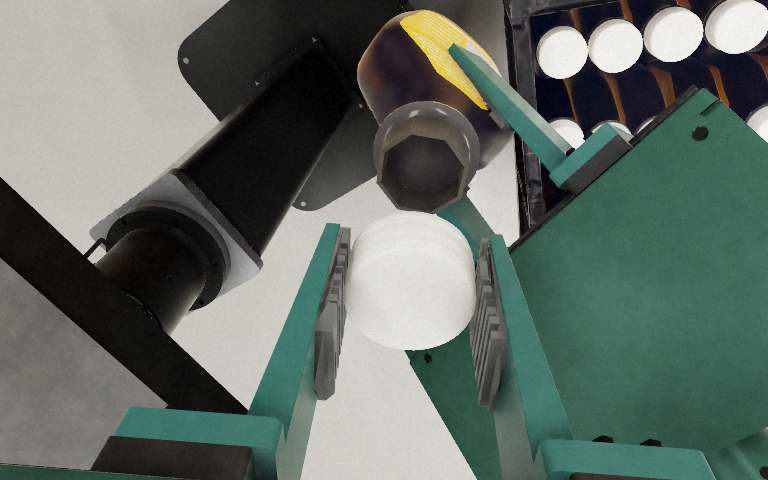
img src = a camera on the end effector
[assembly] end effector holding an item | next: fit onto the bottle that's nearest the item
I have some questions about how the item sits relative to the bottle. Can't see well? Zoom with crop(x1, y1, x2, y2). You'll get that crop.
crop(330, 90, 590, 350)
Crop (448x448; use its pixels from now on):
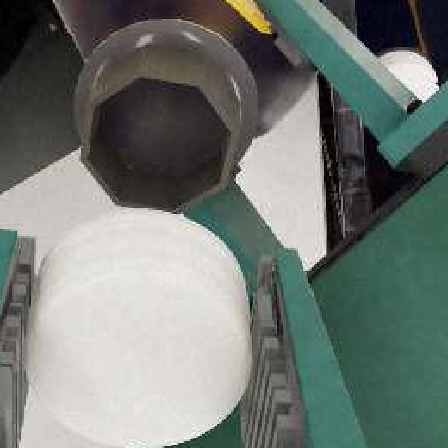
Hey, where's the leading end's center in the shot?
(139, 299)
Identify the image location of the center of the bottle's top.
(156, 146)
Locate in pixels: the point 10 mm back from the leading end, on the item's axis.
(138, 334)
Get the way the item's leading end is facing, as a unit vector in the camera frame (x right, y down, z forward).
[0.07, -0.54, 0.84]
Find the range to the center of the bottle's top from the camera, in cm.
18.3 cm
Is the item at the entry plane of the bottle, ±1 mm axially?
No
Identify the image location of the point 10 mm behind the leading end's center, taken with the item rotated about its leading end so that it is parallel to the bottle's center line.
(134, 332)
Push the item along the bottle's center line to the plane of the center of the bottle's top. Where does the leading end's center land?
(154, 212)
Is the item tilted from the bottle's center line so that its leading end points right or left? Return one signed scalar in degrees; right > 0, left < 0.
-4
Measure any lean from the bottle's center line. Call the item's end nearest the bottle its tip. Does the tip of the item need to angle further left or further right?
Further right
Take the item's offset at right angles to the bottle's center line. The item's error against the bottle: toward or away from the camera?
Away
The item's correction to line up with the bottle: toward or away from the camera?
Toward
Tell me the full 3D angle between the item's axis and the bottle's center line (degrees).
4
